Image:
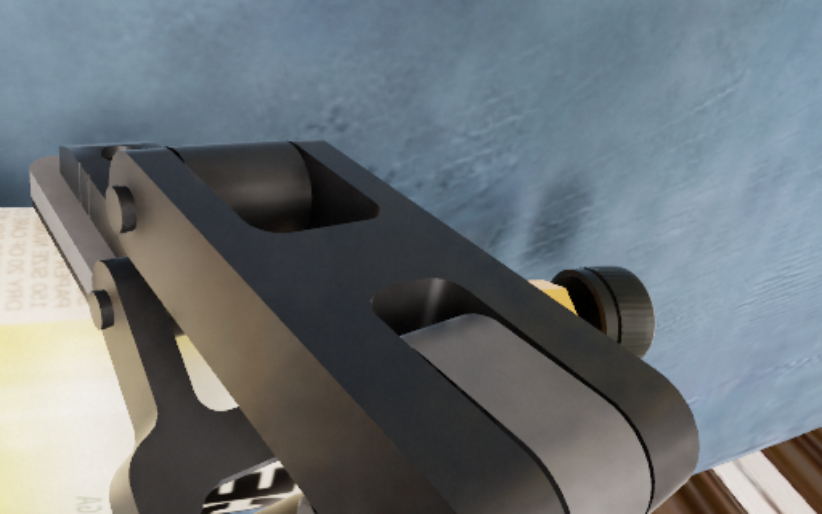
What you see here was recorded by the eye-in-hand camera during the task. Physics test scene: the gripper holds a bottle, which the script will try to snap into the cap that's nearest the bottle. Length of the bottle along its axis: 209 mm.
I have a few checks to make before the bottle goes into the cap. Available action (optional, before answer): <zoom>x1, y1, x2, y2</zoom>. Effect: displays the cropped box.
<zoom>500, 220, 670, 390</zoom>
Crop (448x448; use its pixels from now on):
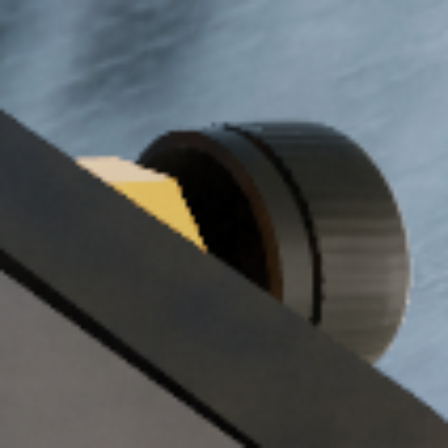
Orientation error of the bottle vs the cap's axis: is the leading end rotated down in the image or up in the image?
Down
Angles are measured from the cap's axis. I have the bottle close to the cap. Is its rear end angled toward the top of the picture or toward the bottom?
Top
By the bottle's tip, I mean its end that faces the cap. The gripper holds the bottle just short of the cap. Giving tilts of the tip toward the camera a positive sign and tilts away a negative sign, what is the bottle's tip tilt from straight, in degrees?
-7°
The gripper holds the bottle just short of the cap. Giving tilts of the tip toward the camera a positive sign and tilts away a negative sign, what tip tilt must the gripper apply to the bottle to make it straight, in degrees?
+7°
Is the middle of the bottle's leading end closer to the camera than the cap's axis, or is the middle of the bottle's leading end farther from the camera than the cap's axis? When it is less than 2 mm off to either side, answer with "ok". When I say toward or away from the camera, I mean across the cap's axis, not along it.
ok
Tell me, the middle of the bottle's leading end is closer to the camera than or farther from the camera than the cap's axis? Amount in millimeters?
0 mm
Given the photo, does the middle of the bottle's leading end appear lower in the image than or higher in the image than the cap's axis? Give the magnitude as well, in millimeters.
0 mm
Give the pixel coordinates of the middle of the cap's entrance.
(192,266)
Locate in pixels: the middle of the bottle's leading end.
(131,272)
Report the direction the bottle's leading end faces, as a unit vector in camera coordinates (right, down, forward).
[0.89, -0.02, 0.46]
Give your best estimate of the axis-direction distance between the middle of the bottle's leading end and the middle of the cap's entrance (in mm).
7 mm
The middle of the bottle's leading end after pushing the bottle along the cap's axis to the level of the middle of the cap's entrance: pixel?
(192,264)
